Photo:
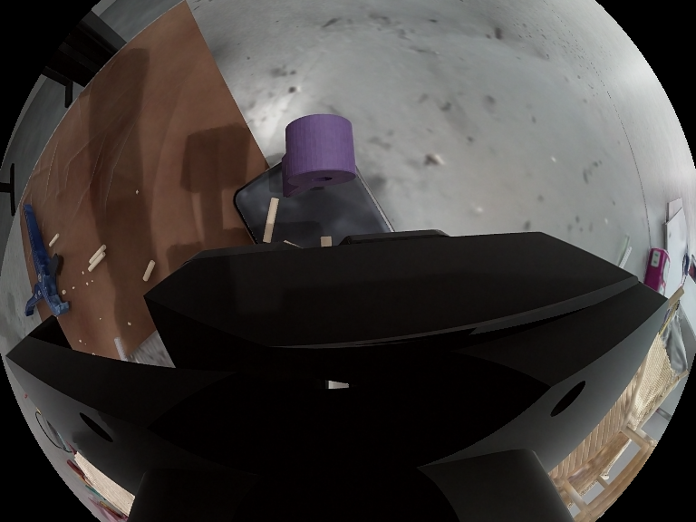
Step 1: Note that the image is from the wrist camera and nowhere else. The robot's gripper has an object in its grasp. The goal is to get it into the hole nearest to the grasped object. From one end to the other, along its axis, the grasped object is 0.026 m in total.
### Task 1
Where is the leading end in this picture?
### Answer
(325, 236)

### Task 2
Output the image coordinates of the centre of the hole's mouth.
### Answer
(321, 179)

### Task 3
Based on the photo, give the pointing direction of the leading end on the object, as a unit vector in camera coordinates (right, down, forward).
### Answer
[-0.08, -0.99, -0.10]

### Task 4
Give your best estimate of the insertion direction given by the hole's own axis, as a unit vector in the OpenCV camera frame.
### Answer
[-0.08, -0.99, -0.10]

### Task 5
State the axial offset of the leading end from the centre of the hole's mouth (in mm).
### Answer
26

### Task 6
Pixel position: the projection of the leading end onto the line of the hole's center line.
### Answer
(326, 236)

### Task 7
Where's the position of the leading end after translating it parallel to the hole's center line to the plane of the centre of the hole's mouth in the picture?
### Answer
(321, 180)

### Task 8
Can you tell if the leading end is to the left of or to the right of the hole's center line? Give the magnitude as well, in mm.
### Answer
0 mm
